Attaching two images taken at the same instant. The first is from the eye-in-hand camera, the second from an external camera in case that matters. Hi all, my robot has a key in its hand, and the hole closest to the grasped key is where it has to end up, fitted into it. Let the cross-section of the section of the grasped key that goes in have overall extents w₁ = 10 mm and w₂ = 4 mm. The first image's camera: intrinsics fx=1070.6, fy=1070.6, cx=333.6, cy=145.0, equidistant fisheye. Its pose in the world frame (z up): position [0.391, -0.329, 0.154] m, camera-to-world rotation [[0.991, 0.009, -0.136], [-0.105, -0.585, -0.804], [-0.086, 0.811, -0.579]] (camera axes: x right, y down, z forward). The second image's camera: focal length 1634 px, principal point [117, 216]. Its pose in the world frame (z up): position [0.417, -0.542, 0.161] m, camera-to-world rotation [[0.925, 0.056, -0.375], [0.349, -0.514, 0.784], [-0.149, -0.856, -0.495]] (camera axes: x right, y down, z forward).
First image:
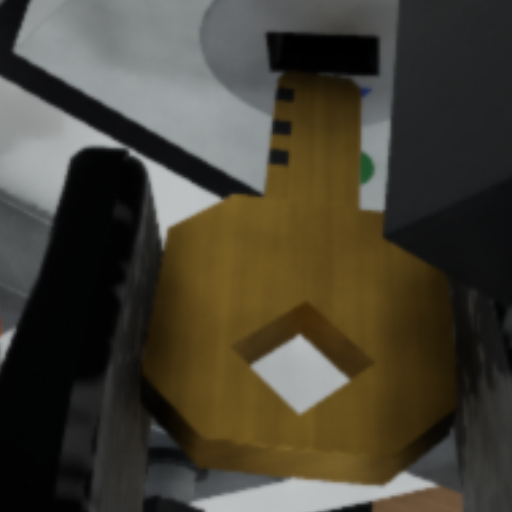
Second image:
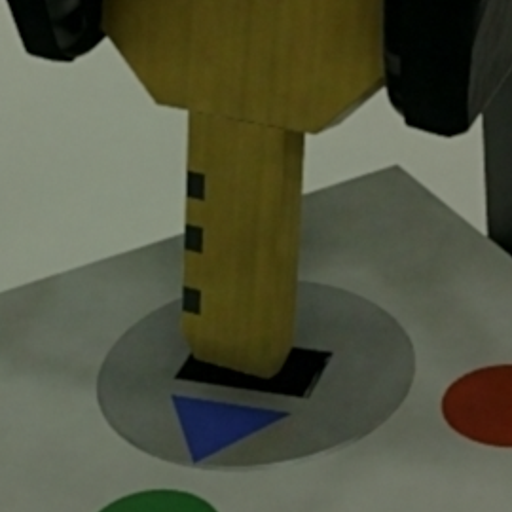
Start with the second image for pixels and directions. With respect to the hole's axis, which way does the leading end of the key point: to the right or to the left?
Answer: left
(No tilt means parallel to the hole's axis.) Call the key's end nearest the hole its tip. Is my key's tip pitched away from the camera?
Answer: No.
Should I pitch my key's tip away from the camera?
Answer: Yes.
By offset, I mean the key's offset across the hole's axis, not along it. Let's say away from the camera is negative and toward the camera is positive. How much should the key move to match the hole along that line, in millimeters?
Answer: -2 mm
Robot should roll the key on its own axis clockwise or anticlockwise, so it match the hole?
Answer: anticlockwise
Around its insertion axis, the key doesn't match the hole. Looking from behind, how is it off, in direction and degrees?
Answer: Clockwise by 9.1°
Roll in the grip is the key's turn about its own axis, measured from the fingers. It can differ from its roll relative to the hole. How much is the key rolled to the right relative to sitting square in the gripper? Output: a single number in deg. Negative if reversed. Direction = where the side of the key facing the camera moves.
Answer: -5.7
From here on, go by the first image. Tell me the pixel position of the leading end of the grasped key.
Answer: [318, 80]
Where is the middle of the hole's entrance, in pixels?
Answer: [323, 54]
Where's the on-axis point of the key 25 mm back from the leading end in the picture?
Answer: [309, 225]
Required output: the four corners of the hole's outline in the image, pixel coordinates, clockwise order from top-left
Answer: [271, 35], [373, 39], [373, 72], [275, 68]
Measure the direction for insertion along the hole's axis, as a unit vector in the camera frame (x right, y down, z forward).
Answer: [0.09, -0.81, 0.58]
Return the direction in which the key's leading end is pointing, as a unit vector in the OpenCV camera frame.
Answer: [0.03, -0.64, 0.76]
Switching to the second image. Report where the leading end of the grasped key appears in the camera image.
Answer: [235, 366]
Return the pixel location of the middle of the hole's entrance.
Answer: [253, 365]
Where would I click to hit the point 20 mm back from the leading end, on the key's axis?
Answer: [244, 158]
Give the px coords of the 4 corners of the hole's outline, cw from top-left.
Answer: [206, 339], [325, 355], [303, 393], [182, 375]
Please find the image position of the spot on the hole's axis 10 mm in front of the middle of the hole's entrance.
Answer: [241, 276]
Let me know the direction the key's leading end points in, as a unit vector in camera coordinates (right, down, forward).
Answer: [-0.02, 0.95, 0.32]
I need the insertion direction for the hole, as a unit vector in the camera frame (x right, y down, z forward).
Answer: [0.15, 0.86, 0.50]
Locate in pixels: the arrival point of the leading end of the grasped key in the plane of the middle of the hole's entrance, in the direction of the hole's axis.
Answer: [237, 382]
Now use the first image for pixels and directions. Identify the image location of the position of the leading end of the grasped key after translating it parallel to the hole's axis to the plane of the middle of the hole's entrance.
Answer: [320, 68]
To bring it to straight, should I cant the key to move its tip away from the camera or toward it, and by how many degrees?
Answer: Tip toward the camera, 14.6°
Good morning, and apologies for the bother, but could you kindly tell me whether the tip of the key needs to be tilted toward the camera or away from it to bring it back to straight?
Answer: Toward
